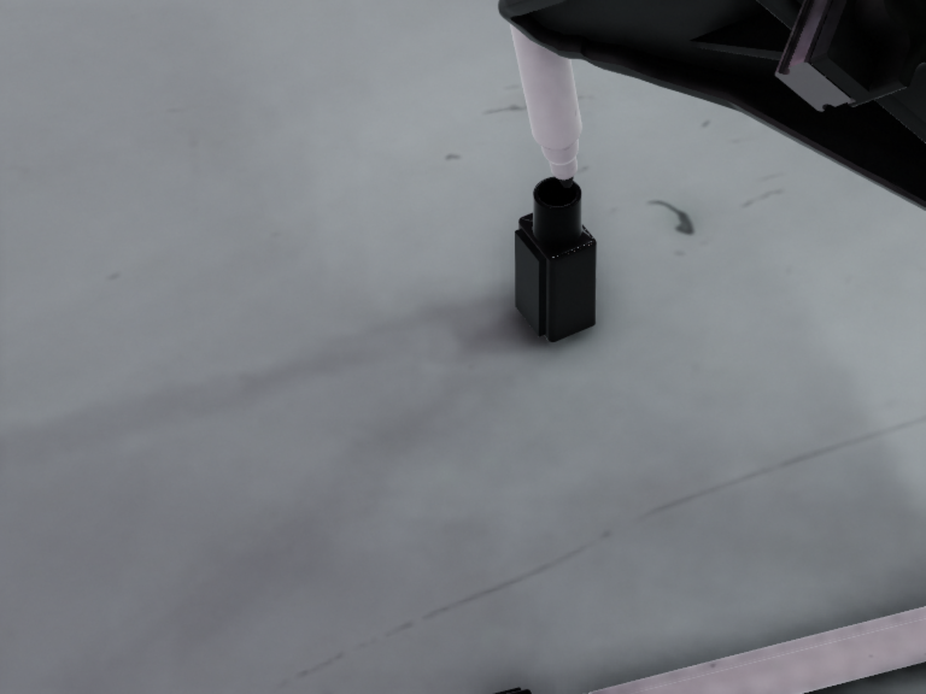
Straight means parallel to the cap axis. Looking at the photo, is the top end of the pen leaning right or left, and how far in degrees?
Left, 6.1°
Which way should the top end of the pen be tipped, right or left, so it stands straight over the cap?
It should be tipped right.
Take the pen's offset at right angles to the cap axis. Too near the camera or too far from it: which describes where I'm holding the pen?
Too near the camera.
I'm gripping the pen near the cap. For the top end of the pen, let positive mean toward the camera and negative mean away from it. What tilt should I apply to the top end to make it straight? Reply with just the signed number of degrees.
-12.7
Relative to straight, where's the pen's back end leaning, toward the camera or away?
It's leaning toward the camera.
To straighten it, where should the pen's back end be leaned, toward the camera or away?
It should be leaned away from the camera.
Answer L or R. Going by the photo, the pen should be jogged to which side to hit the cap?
L
